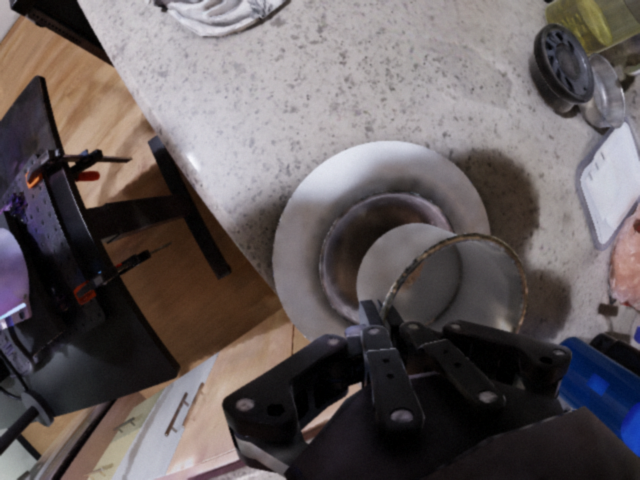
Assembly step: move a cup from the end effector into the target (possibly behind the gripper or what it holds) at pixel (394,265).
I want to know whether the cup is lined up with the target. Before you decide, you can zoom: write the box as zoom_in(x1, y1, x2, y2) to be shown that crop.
zoom_in(260, 110, 530, 380)
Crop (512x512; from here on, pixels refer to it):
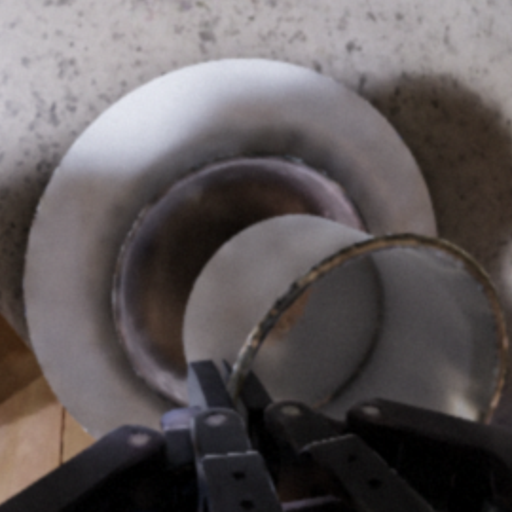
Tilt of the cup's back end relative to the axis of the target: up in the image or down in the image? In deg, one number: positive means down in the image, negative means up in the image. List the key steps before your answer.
Leading end at (288, 323)
50 mm back along its center line: (341, 368)
If it were straight, that would be at (339, 368)
The difference has a component of 0.1 px down in the image
At about 2.75 px/mm, that's 0.1 / 2.75 = 0.0 mm
Its back end leans asin(0.0 / 50) = 0° that way
Final answer: 0
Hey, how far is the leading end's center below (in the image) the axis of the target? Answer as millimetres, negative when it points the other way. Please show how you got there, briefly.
Leading end at (288, 323), target at (254, 295)
Gap along the axis ≈ 32.0 mm
Pushed straight in, it lands at (264, 302)
Its miss has a component of 7.6 px down in the image
Scale that way ≈ 2.05 px/mm
Offset = 7.6 / 2.05 = 3.7 mm
Final answer: 3.7
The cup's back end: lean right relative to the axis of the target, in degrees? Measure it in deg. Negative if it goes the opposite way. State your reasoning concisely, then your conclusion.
Leading end at (288, 323)
50 mm back along its center line: (341, 368)
If it were straight, that would be at (339, 368)
The difference has a component of 2.2 px right
At about 2.59 px/mm, that's 2.2 / 2.59 = 0.8 mm
Its back end leans asin(0.8 / 50) = 1° that way, so its leading end points left
Final answer: 1
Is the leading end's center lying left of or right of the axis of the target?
Right
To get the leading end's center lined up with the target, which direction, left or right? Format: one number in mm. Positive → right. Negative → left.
-5.3
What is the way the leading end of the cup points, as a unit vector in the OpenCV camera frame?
[-0.07, -0.18, 0.98]
